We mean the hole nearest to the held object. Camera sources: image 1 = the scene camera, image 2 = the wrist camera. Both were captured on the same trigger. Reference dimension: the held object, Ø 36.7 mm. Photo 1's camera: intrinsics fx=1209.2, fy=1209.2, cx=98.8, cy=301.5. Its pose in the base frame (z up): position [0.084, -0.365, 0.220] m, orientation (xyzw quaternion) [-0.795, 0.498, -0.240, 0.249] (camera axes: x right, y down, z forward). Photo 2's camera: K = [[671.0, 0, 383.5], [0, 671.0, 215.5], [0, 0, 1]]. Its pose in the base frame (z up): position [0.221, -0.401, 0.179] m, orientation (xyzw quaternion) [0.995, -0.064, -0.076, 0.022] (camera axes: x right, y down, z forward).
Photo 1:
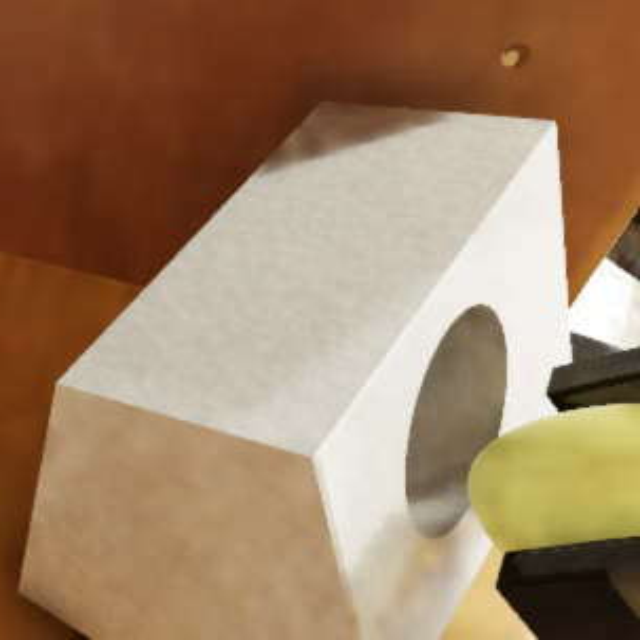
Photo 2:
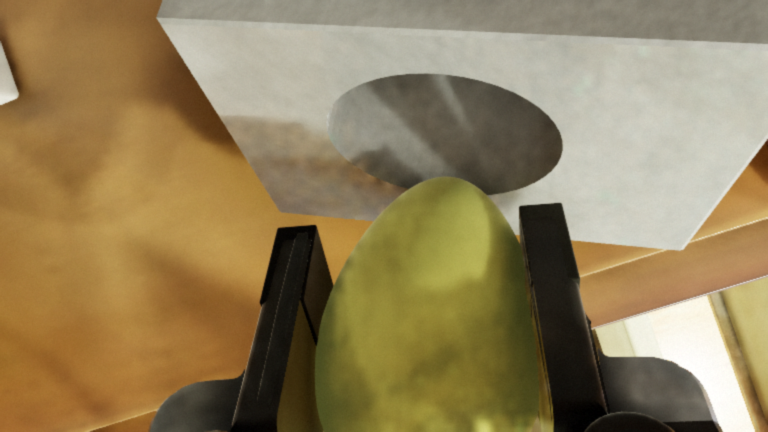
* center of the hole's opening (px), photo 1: (459, 422)
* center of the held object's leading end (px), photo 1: (471, 474)
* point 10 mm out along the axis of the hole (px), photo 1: (521, 437)
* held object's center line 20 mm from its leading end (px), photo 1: (594, 507)
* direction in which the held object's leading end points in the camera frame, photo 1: [-0.77, -0.17, 0.61]
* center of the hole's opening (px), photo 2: (441, 144)
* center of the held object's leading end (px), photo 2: (451, 181)
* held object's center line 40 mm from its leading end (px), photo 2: (423, 406)
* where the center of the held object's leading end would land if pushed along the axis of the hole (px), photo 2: (451, 180)
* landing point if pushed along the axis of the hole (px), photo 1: (470, 473)

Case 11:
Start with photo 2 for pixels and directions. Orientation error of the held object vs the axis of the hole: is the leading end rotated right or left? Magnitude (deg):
left, 1 deg

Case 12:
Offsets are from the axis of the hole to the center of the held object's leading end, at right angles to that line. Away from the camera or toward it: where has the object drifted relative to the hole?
Away from it

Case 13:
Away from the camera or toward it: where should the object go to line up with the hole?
Toward it

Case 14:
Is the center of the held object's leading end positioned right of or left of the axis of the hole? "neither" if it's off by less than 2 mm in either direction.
right

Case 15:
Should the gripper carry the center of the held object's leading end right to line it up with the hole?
no
